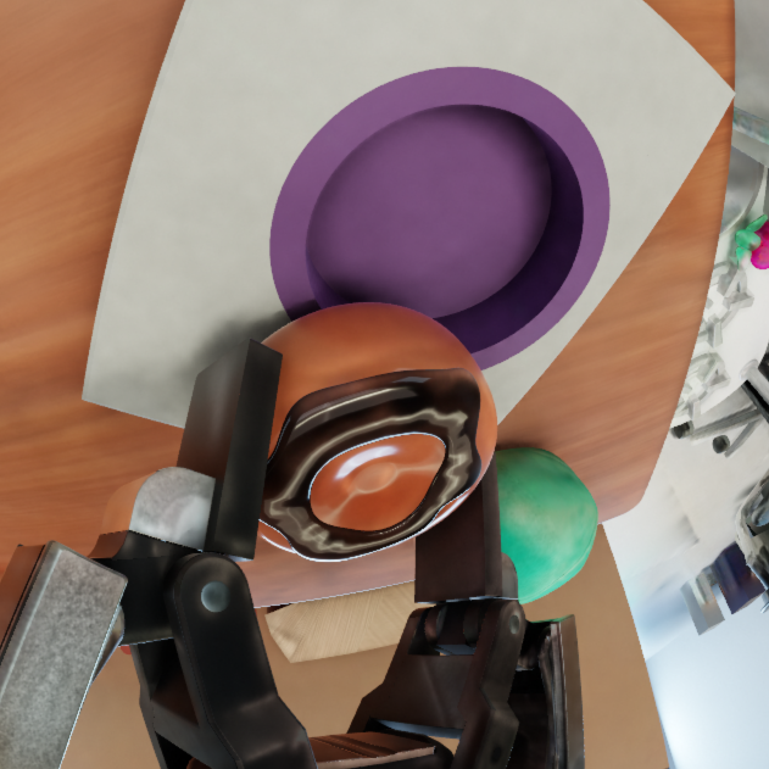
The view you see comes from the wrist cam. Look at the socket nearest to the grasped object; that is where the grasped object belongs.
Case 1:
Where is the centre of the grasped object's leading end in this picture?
(344, 408)
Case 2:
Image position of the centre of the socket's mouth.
(454, 249)
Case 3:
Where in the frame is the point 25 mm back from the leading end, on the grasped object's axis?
(378, 486)
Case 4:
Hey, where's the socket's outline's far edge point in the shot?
(473, 353)
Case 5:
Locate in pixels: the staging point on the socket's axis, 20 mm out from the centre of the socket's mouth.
(485, 306)
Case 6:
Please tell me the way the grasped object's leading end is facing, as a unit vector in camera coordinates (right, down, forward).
[-0.23, -0.46, 0.86]
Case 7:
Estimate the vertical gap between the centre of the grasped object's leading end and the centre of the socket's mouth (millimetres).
8 mm
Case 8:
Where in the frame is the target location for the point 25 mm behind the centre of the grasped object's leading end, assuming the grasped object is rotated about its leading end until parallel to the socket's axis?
(357, 497)
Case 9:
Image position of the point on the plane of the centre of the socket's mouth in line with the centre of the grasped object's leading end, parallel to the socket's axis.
(341, 385)
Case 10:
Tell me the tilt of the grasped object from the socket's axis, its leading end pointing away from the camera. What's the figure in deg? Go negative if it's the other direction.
3
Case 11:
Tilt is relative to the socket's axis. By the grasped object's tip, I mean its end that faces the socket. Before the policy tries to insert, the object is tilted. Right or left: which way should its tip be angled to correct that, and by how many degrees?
Right, 11 degrees
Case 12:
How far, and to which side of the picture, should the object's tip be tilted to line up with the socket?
11° to the right
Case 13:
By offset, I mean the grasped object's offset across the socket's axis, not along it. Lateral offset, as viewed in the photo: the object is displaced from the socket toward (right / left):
Left
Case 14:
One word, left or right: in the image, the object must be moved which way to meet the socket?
right
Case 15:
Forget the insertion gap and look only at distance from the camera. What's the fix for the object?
Move it toward the camera.
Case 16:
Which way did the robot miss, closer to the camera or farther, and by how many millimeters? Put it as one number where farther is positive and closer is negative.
+28 mm
